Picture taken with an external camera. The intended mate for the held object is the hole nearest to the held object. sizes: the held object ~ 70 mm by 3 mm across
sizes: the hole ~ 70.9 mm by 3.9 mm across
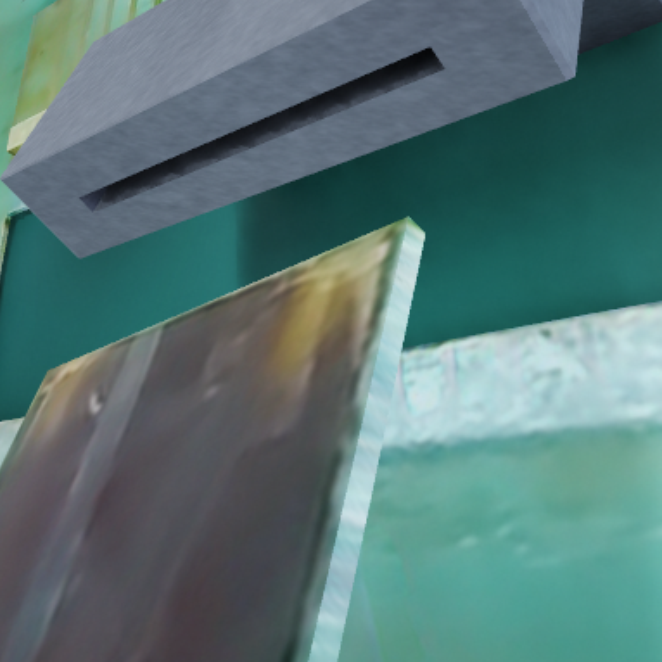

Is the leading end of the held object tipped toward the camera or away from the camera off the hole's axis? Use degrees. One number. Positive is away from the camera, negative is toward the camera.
0
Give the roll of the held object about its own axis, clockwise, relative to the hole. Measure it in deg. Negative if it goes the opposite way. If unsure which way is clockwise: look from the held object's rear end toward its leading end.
-6
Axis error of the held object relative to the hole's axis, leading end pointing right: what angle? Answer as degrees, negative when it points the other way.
-1
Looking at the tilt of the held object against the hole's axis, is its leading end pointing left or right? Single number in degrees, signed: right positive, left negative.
-1
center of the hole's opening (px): x=234, y=142
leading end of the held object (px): x=202, y=313
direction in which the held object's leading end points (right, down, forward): [0.30, -0.72, 0.63]
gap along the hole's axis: 32.7 mm
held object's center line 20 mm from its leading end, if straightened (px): x=150, y=438
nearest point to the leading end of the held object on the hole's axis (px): x=163, y=297
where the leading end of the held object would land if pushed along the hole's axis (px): x=268, y=156
